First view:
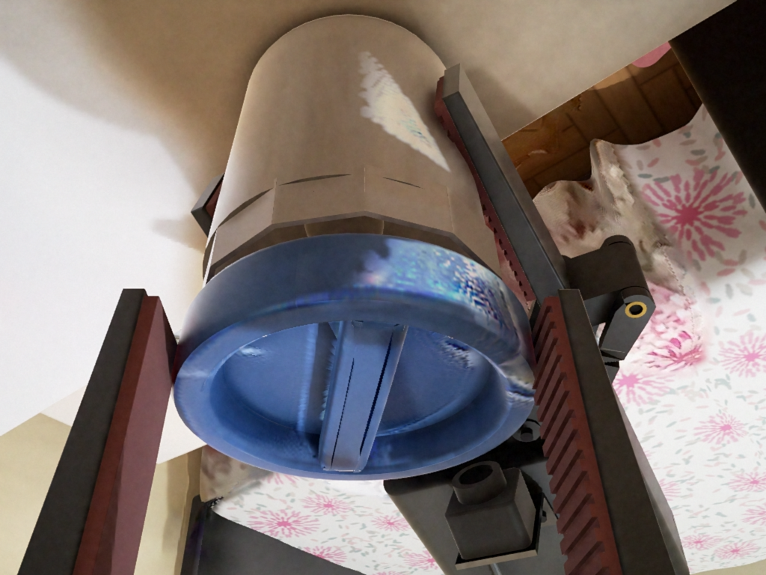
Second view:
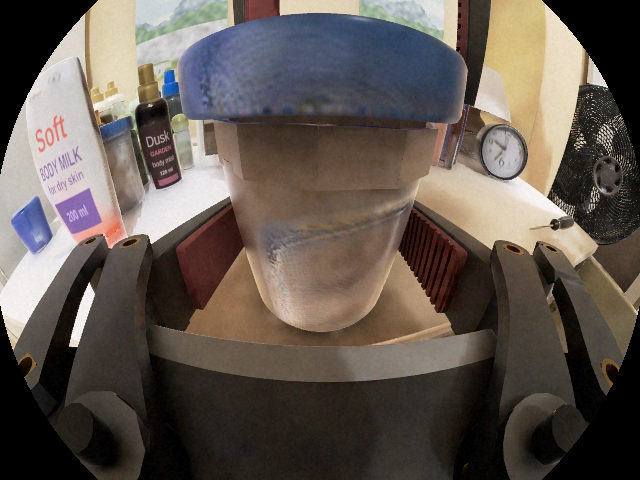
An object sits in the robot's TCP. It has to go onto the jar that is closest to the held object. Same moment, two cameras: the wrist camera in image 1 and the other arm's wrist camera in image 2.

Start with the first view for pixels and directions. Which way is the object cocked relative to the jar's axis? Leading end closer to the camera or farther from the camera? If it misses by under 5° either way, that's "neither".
neither

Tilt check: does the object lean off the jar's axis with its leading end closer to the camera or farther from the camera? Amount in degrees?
1° closer

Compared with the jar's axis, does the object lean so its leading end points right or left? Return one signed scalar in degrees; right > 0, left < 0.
0

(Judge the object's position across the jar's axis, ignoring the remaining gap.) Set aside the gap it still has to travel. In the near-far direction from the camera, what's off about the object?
It's too far from the camera.

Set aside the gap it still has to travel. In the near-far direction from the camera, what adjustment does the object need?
Move it nearer the camera.

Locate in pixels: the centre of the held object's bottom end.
[357, 349]

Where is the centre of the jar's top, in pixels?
[353, 323]

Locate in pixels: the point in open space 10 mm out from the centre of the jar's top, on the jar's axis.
[353, 356]

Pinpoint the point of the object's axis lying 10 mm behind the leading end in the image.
[357, 382]

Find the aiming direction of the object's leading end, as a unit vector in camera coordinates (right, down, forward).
[-0.02, -0.78, 0.63]

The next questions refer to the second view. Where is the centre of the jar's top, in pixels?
[326, 107]

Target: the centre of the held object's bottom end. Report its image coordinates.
[322, 97]

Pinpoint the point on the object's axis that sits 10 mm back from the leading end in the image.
[322, 69]

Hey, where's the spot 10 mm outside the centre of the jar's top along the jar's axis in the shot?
[327, 81]

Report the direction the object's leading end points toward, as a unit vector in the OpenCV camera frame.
[-0.01, 0.76, 0.65]

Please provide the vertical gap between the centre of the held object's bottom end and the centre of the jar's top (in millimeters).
3.9

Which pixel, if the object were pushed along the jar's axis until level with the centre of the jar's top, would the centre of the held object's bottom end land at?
[321, 108]

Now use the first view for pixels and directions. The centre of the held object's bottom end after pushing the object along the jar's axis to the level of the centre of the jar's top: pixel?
[357, 336]

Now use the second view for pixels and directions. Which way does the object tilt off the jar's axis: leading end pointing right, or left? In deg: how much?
1° right
